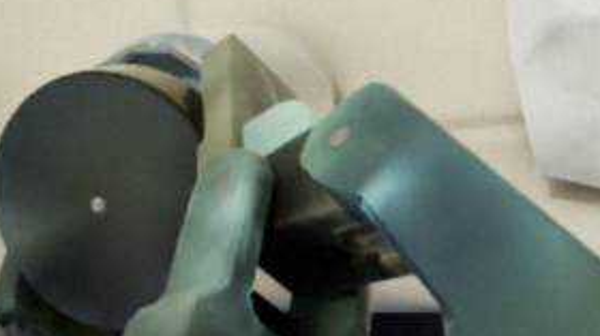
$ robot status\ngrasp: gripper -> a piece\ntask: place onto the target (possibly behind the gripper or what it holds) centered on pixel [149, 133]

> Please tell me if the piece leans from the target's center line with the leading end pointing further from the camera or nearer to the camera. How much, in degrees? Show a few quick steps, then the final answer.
Leading end at (132, 188)
10 mm back along its center line: (105, 202)
If it were straight, that would be at (105, 200)
The difference has a component of 0.8 px further from the camera
At about 5.16 px/mm, that's 0.8 / 5.16 = 0.2 mm
Its rear end leans asin(0.2 / 10) = 1° that way, so its leading end points nearer to the camera
Answer: nearer, 1°
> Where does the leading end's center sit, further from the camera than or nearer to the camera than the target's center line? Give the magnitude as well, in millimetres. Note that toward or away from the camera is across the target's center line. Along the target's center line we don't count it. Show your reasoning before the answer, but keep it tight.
Leading end at (132, 188), target at (149, 133)
Gap along the axis ≈ 28.6 mm
Pushed straight on, it lands at (193, 162)
Its miss has a component of 31.5 px nearer to the camera
Scale that way ≈ 4.27 px/mm
Offset = 31.5 / 4.27 = 7.4 mm
Answer: nearer, 7.4 mm
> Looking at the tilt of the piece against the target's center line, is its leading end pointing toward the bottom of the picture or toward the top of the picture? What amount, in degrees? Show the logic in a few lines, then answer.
Leading end at (132, 188)
10 mm back along its center line: (105, 202)
If it were straight, that would be at (105, 200)
The difference has a component of 1.9 px toward the bottom of the picture
At about 6.0 px/mm, that's 1.9 / 6.0 = 0.3 mm
Its rear end leans asin(0.3 / 10) = 2° that way, so its leading end points toward the top of the picture
Answer: up, 2°
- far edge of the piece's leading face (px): (36, 221)
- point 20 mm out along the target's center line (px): (104, 147)
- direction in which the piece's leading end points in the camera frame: [0.42, -0.17, 0.89]
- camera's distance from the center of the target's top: 17.4 cm
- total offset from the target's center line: 11.6 mm
